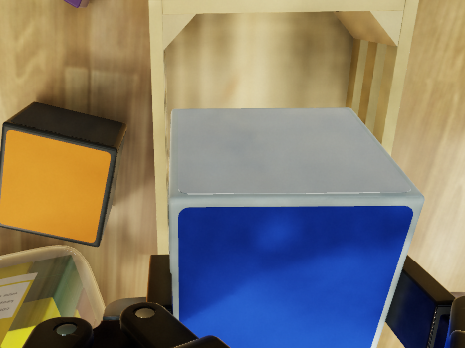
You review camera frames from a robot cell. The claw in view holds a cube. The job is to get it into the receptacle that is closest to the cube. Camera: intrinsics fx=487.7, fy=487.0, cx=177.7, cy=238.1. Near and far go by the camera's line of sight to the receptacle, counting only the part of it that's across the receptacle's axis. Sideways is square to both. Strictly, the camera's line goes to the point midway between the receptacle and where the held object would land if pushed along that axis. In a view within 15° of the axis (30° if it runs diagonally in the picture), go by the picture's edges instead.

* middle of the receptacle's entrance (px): [271, 183]
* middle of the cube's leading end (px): [254, 186]
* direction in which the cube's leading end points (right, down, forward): [0.00, -0.57, 0.82]
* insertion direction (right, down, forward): [0.00, -0.43, 0.90]
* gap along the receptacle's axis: 19 mm
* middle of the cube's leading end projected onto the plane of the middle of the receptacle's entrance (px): [248, 172]
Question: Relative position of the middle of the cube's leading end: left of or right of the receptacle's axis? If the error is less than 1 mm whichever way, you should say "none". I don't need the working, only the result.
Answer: left
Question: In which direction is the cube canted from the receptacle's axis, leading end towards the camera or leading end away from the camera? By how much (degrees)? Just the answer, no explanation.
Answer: towards, 8 degrees
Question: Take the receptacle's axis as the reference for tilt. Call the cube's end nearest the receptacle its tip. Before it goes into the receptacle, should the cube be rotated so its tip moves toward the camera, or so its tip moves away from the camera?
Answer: It should be rotated so its tip moves away from the camera.
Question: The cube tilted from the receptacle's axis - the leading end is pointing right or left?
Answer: right
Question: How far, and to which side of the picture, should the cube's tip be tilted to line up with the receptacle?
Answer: 4° to the left
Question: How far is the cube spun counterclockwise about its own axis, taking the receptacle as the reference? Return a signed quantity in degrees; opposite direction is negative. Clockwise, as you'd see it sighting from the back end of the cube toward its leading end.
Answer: 0
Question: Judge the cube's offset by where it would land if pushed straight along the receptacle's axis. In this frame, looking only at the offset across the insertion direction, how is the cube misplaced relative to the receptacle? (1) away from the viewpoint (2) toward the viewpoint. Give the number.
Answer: 2
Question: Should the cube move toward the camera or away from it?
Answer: away
